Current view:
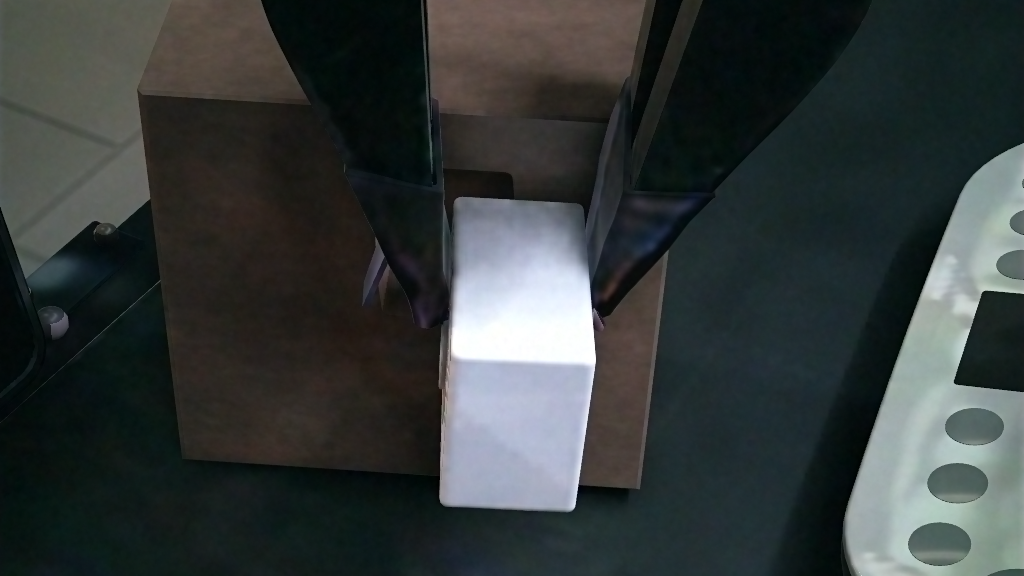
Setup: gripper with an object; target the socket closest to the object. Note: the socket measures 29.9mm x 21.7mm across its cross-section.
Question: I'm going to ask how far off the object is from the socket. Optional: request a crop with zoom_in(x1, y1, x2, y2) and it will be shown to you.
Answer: zoom_in(290, 30, 730, 470)
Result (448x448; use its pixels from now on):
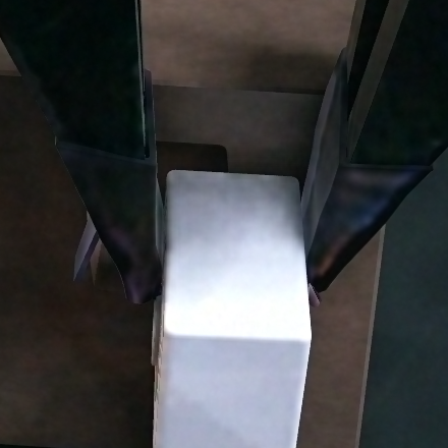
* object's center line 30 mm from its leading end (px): (228, 382)
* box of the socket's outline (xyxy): [85, 136, 232, 298]
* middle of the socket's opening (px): (157, 220)
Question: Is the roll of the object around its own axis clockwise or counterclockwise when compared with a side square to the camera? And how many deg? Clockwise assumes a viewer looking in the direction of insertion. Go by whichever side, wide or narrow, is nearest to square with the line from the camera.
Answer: clockwise, 6°
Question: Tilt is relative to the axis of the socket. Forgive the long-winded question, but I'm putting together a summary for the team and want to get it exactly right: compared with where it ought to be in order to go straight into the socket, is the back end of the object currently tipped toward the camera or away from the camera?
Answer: Toward
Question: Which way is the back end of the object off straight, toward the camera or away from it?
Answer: Toward the camera, by 3°.
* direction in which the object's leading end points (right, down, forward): [-0.01, -0.61, 0.79]
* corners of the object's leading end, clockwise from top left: (167, 166), (299, 173), (280, 326), (155, 320)
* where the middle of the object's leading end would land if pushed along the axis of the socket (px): (227, 227)
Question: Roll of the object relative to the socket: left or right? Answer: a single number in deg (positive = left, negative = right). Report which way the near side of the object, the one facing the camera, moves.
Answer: -2
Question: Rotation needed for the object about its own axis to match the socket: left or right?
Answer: left
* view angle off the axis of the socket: 39°
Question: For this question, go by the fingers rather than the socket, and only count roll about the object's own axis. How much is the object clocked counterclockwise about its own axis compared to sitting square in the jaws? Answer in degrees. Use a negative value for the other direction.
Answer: 1
